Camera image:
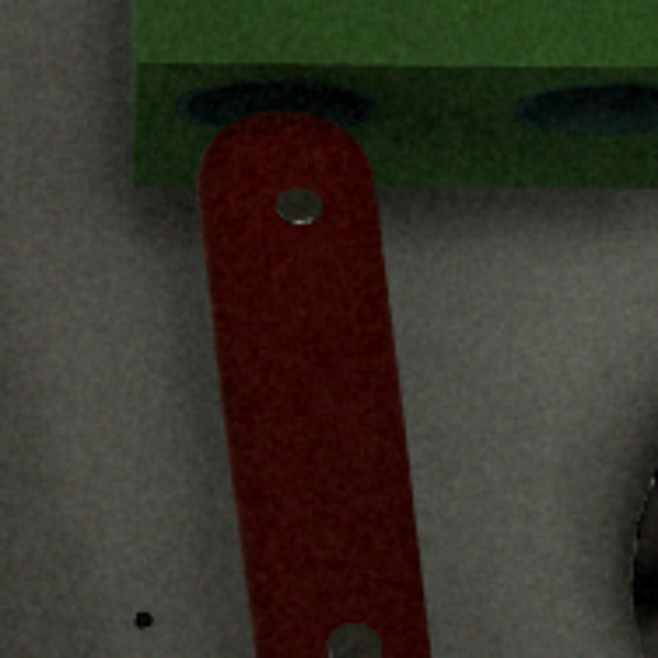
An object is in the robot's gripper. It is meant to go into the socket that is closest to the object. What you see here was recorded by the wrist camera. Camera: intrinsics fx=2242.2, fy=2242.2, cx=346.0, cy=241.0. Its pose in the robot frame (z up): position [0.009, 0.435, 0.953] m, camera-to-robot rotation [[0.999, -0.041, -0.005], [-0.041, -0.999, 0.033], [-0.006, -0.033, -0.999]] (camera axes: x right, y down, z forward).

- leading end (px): (277, 121)
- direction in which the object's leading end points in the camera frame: [-0.11, -0.77, 0.63]
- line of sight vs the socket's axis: 66°
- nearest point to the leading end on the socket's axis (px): (278, 135)
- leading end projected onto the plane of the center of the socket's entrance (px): (276, 92)
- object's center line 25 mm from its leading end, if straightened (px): (283, 342)
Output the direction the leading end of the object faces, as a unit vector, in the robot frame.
[-0.08, 0.80, -0.60]
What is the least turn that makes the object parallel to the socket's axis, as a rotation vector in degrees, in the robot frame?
[19, -1, -4]
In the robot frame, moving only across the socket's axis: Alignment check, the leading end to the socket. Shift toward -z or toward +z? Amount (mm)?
3.7 mm -z
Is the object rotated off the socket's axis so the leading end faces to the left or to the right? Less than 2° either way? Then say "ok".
left
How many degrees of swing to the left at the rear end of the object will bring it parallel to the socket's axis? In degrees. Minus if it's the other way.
4
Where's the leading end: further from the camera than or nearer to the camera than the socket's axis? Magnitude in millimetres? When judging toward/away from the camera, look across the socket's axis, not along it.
3.9 mm nearer
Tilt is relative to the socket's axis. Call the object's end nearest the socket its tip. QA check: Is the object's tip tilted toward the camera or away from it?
The tip is tilted 19° away from the camera.
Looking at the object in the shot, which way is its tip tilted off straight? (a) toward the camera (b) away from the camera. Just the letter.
b
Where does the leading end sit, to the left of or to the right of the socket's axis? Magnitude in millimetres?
0.0 mm
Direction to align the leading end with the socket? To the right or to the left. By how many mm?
0.0 mm
